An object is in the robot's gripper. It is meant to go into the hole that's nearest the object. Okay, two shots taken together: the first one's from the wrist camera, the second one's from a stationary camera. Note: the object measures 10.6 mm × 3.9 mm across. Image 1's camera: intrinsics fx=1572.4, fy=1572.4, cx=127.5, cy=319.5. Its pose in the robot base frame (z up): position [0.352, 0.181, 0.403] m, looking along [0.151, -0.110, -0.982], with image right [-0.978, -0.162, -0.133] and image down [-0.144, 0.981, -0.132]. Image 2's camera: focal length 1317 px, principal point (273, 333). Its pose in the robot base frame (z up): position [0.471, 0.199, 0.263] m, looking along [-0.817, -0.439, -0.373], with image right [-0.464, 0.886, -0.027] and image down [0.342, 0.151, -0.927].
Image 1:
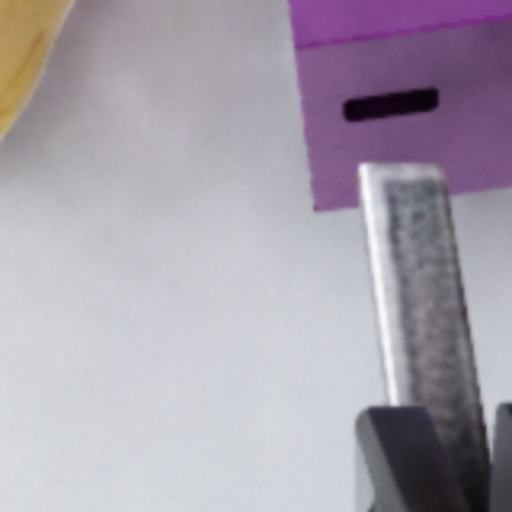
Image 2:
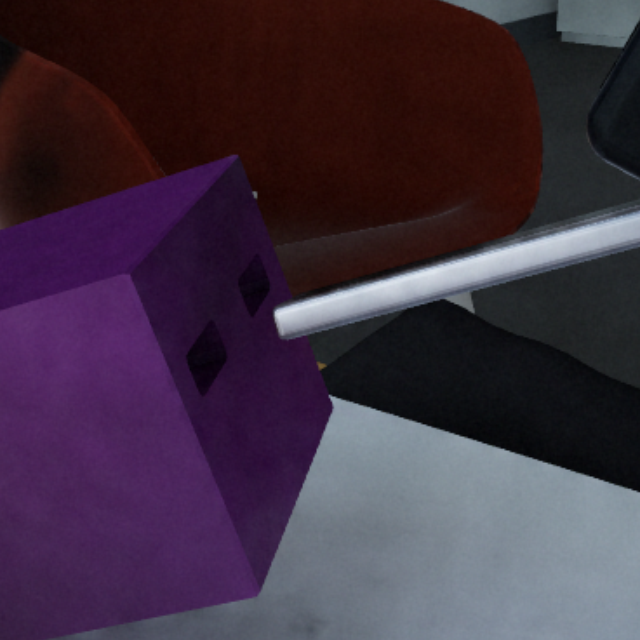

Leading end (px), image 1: (399, 167)
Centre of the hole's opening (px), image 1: (390, 105)
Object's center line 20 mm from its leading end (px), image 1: (419, 311)
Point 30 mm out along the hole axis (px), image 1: (423, 314)
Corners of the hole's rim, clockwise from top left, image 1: (342, 100), (438, 86), (438, 110), (344, 123)
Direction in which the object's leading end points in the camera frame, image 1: [-0.04, -0.89, 0.45]
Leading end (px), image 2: (287, 317)
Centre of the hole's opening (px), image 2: (207, 357)
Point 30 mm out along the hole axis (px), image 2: (461, 288)
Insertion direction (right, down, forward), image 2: [-0.92, 0.25, 0.32]
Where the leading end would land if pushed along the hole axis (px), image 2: (200, 341)
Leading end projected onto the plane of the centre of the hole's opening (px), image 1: (388, 96)
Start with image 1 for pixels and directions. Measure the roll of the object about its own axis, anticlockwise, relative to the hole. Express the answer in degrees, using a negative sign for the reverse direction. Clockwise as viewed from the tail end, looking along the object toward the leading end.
-13
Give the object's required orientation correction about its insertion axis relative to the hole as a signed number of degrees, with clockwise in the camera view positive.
-13°
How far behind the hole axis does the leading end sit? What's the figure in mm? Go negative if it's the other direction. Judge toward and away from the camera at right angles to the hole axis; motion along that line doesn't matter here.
-2
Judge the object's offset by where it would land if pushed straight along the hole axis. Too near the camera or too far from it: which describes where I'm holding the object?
Too near the camera.
